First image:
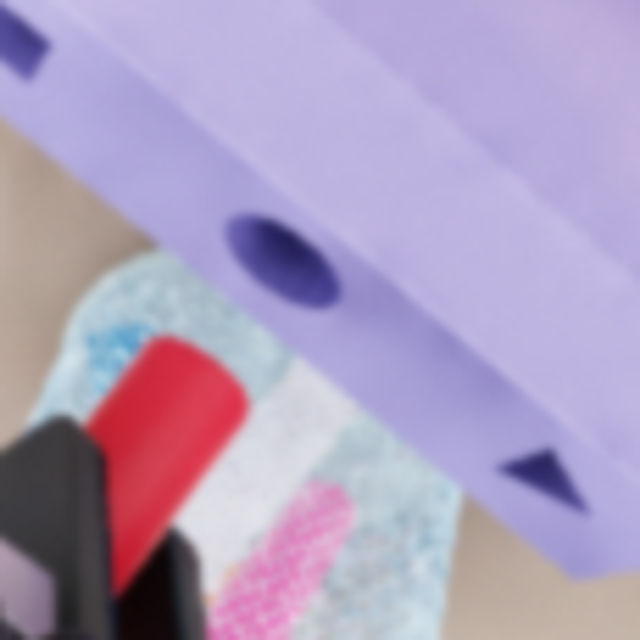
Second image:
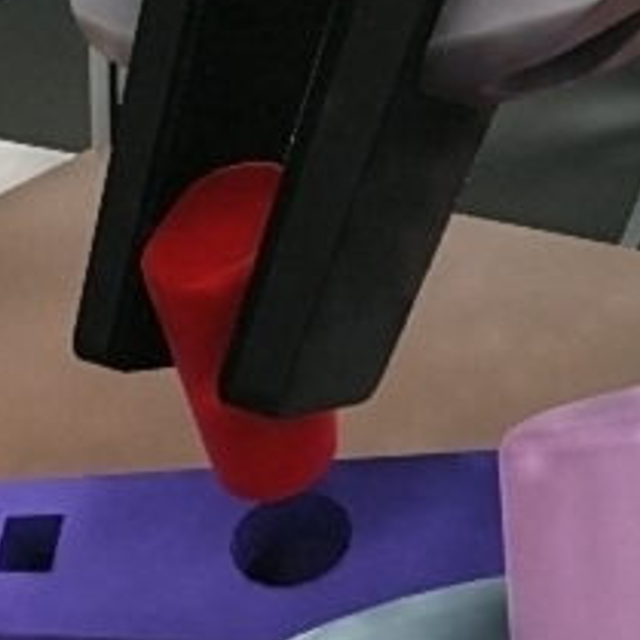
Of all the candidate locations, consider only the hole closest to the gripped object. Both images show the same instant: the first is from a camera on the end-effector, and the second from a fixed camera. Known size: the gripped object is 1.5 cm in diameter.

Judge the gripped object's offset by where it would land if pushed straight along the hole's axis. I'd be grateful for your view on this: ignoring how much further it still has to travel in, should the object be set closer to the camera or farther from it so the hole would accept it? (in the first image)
farther

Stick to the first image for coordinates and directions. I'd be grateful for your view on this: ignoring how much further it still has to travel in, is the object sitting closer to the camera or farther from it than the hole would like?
closer

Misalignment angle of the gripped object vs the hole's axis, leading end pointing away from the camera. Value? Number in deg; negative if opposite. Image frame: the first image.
-3

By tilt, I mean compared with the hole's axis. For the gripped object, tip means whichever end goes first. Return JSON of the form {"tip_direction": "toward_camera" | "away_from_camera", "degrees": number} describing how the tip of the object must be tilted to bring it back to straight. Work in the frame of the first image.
{"tip_direction": "away_from_camera", "degrees": 3}

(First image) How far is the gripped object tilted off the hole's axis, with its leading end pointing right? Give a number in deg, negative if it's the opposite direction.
+2

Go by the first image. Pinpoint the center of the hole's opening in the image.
(282, 262)

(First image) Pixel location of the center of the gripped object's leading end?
(203, 371)

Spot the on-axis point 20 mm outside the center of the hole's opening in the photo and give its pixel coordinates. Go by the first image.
(193, 389)

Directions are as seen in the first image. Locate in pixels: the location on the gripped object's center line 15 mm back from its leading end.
(129, 470)

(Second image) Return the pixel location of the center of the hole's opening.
(289, 538)

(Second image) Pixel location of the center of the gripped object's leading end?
(274, 457)

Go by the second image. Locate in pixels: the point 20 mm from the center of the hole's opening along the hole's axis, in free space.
(275, 458)

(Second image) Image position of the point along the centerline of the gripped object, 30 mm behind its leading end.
(235, 296)

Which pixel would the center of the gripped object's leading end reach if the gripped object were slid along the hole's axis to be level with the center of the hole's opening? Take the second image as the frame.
(286, 529)

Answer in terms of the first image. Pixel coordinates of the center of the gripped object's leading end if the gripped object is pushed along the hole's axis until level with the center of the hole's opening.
(283, 256)
